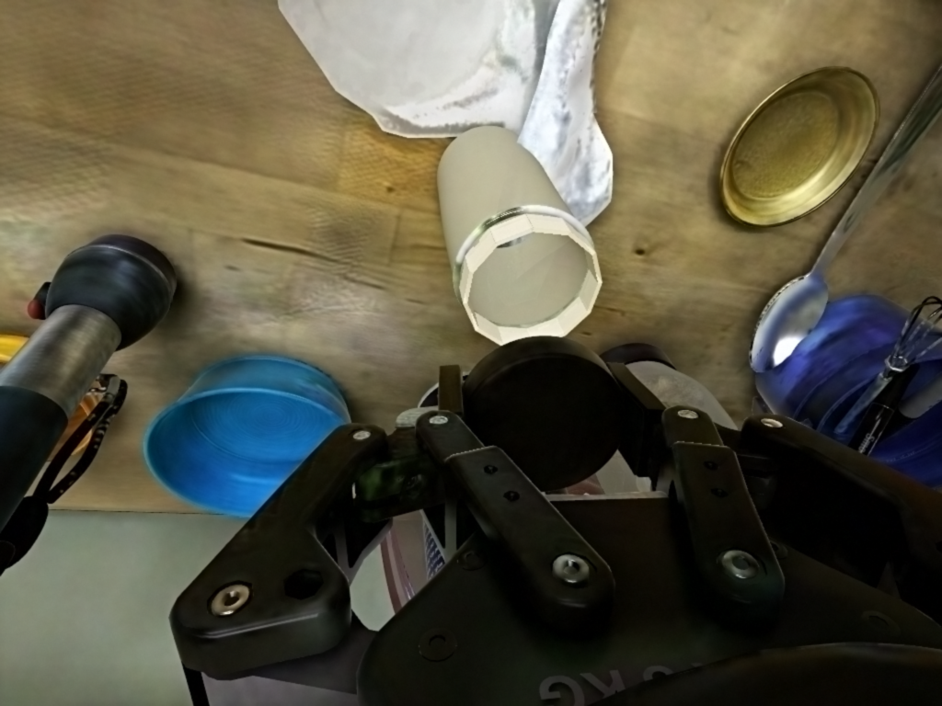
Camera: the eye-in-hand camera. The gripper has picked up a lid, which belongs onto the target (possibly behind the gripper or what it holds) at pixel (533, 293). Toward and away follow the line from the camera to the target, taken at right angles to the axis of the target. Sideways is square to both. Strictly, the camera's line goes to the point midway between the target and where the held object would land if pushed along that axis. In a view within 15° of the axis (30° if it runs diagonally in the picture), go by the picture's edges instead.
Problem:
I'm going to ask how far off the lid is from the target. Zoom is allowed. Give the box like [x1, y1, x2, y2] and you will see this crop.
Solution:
[280, 140, 690, 550]
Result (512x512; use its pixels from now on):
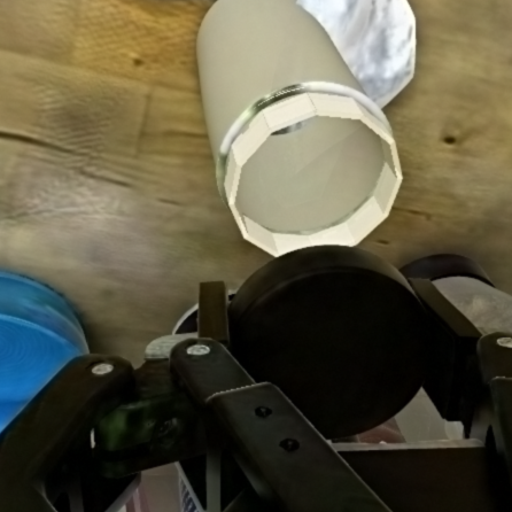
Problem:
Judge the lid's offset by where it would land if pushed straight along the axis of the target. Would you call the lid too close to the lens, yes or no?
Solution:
No
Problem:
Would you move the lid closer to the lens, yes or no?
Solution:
Yes
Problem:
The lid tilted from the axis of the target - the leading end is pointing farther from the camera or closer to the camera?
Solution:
Farther
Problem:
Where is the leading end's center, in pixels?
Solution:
(320, 332)
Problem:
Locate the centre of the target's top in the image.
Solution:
(316, 191)
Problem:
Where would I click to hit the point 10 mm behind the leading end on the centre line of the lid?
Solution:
(328, 354)
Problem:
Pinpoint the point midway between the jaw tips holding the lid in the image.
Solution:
(311, 309)
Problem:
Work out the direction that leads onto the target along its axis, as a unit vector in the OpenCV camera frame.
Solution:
[-0.14, -0.63, 0.76]
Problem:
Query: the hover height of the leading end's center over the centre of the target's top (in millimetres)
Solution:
21
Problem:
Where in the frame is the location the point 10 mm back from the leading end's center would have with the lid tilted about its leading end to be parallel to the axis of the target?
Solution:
(330, 361)
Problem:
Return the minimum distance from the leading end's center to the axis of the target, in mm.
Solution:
30
